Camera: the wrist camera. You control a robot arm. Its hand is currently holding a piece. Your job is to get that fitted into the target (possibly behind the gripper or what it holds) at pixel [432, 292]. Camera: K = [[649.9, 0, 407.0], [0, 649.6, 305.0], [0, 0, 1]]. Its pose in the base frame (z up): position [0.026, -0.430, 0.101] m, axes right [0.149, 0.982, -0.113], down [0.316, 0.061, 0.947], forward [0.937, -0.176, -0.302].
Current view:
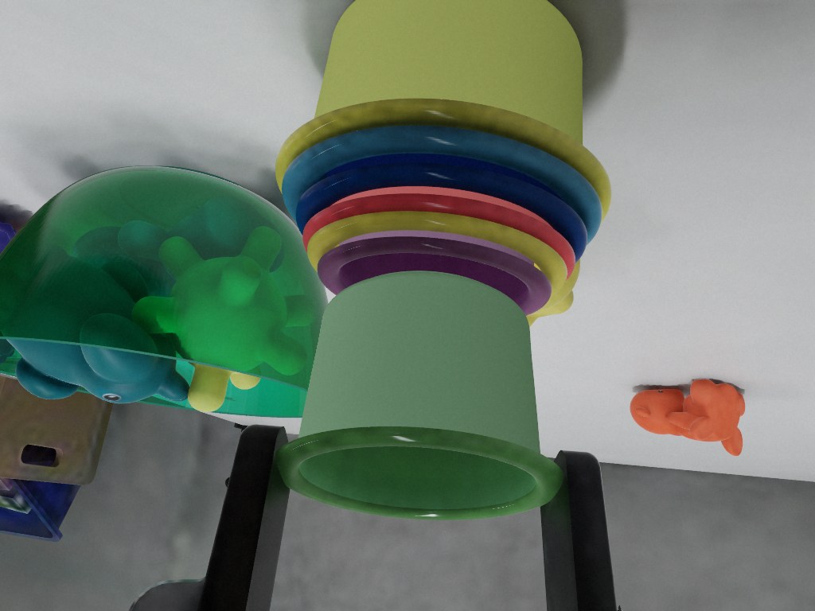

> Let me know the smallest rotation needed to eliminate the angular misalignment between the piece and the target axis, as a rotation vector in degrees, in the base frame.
[5, 13, 0]
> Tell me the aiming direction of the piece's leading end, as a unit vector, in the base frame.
[0.22, -0.08, -0.97]
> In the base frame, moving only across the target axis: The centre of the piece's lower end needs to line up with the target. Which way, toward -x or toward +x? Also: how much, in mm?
+x, 19.9 mm
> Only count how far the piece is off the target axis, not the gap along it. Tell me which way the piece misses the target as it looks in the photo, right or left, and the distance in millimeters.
Left, 0.8 millimeters
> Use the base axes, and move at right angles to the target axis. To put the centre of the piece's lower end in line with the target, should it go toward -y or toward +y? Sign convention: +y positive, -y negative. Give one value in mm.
-2.2
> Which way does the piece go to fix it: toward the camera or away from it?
Away from the camera, 20.0 mm.
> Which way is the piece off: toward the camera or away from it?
Toward the camera, 20.0 mm.
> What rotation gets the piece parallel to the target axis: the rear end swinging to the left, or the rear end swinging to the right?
Left
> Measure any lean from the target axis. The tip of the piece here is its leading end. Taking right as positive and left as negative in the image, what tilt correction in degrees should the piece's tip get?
2.7°
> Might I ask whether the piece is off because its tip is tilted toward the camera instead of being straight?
No
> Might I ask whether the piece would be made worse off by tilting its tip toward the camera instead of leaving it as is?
No
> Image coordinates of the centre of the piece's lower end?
(425, 320)
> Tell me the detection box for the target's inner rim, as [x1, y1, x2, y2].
[336, 255, 530, 321]
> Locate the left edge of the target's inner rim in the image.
(335, 282)
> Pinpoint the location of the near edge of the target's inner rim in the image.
(436, 256)
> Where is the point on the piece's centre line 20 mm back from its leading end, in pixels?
(420, 406)
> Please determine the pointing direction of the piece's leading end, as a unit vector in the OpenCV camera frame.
[0.06, -0.86, 0.51]
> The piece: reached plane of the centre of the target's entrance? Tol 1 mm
No
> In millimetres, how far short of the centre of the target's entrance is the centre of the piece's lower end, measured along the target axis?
13.5 mm
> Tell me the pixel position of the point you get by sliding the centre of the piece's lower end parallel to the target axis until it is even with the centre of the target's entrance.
(432, 263)
